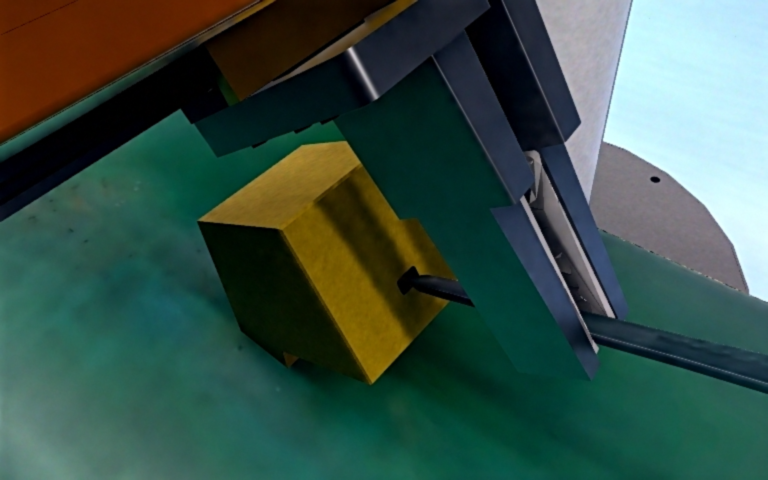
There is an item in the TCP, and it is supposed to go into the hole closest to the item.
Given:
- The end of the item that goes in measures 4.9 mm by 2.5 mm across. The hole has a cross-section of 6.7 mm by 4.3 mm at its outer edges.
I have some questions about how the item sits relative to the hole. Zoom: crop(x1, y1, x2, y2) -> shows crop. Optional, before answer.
crop(370, 220, 470, 320)
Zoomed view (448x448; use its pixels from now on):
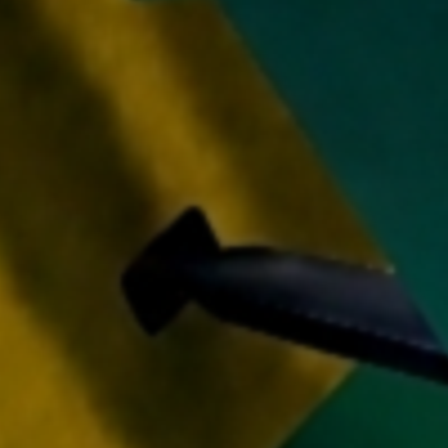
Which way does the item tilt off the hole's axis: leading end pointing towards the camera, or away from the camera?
Towards
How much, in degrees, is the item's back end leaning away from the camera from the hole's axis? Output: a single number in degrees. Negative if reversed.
10.8
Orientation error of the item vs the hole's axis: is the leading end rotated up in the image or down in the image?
Up
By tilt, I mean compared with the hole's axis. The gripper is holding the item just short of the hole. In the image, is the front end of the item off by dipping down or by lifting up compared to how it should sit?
up
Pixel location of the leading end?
x=177, y=268
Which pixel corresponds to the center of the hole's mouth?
x=173, y=269
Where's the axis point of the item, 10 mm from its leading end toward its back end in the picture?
x=335, y=309
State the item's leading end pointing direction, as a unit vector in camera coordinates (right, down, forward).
[-0.76, -0.17, 0.63]
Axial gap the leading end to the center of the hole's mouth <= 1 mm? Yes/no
Yes
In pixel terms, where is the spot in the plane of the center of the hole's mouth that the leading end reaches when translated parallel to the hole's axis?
x=172, y=267
